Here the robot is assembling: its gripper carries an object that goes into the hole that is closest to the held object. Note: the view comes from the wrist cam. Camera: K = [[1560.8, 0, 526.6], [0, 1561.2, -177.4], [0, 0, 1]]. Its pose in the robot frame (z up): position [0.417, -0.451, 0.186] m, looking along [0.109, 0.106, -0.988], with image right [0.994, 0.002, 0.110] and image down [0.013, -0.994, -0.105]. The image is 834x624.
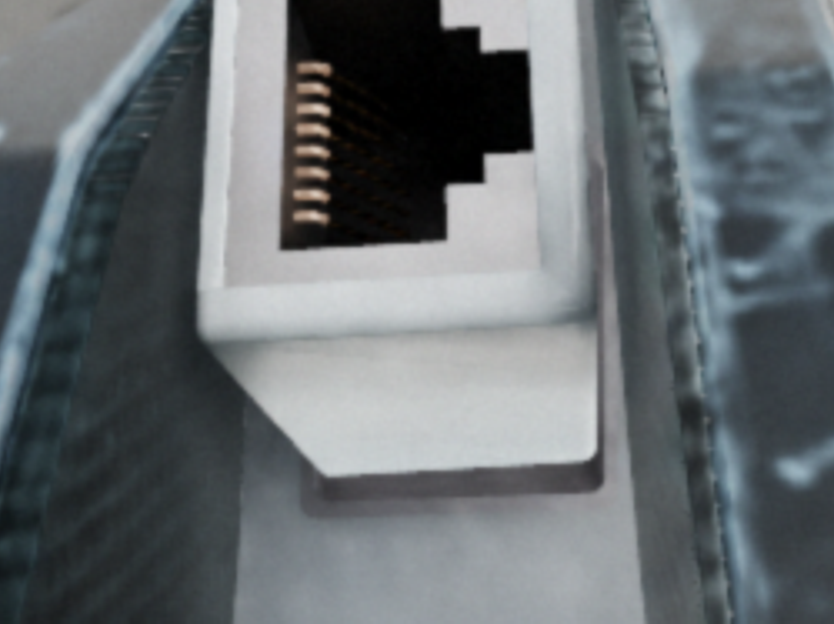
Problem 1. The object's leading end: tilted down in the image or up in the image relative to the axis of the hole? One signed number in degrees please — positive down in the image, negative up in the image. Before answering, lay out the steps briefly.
Leading end at (453, 305)
30 mm back along its center line: (404, 141)
If it were straight, that would be at (497, 442)
The difference has a component of 289.4 px up in the image
At about 22.79 px/mm, that's 289.4 / 22.79 = 12.7 mm
Its back end leans asin(12.7 / 30) = 25° that way, so its leading end points down in the image
So: +25
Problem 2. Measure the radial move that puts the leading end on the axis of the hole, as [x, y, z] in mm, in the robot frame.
[1.0, -2.8, 0.0]
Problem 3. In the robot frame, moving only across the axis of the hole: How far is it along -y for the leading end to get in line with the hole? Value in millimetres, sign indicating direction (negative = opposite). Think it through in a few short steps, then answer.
Move right ≈ 1.0 mm, along [1.00, 0.00, 0.00]
Move down in the image ≈ 2.8 mm, along [0.00, -1.00, 0.00]
y: 1.0 × 0.0 + 2.8 × -1.0 = -2.8 mm
So: +2.8
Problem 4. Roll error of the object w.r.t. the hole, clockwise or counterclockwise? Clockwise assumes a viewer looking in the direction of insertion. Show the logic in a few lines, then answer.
Across its leading end, its midline runs from (321, 313) to (585, 297)
Matched to the hole, that would run from (322, 308) to (586, 302)
So it's rolled about 2° counterclockwise
So: Counterclockwise
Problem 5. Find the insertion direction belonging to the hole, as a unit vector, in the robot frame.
[0.00, 0.00, -1.00]
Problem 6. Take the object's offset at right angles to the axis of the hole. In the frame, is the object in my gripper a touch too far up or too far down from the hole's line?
up
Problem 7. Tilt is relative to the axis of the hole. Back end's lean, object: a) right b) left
b
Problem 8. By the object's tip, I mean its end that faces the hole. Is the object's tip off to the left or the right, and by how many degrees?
The right, 8°
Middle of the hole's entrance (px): (462, 326)
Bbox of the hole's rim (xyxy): [314, 157, 604, 502]
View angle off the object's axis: 15 degrees
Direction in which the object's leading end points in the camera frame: [0.04, 0.52, 0.86]
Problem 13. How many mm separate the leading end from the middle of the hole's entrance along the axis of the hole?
Unclear from nearly end-on: about 4 to 16 mm. A side view would help.
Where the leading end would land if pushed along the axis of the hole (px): (447, 284)
